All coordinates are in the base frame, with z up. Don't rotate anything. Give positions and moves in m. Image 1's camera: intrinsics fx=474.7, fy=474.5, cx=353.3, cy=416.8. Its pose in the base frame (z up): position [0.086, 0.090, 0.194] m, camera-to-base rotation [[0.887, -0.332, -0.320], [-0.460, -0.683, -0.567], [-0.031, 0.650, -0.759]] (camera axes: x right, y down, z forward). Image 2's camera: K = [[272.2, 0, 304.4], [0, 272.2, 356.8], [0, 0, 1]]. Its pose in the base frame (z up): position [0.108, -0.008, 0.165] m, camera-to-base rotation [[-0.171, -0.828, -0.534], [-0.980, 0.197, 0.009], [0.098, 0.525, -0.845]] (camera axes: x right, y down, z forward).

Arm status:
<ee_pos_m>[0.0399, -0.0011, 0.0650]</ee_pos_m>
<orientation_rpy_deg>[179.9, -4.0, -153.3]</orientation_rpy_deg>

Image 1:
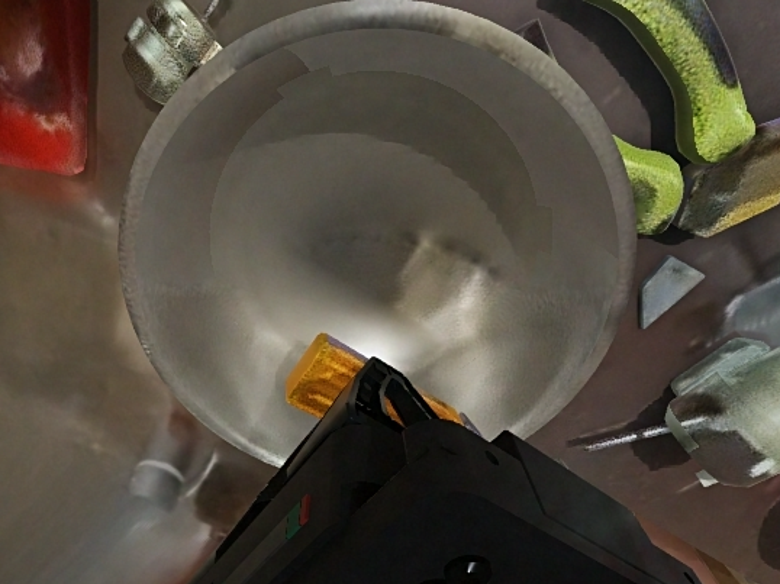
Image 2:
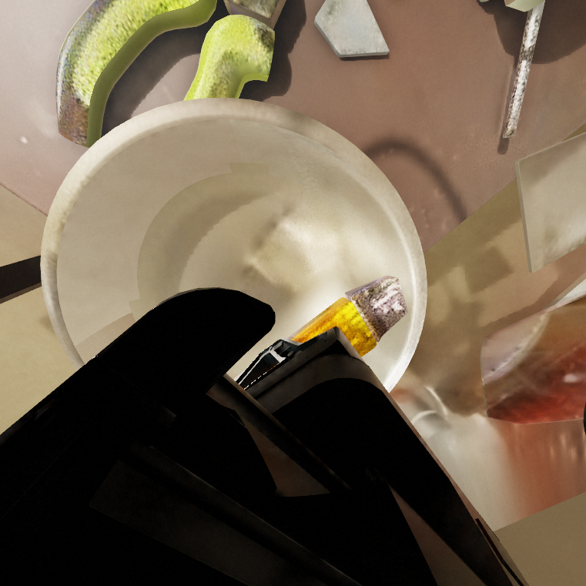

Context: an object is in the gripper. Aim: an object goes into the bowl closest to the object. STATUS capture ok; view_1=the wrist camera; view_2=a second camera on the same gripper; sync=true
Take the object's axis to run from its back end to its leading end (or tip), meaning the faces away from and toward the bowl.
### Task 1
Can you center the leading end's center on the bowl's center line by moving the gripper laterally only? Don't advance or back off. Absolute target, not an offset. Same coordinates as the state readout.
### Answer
[0.0445, 0.0284, 0.0650]
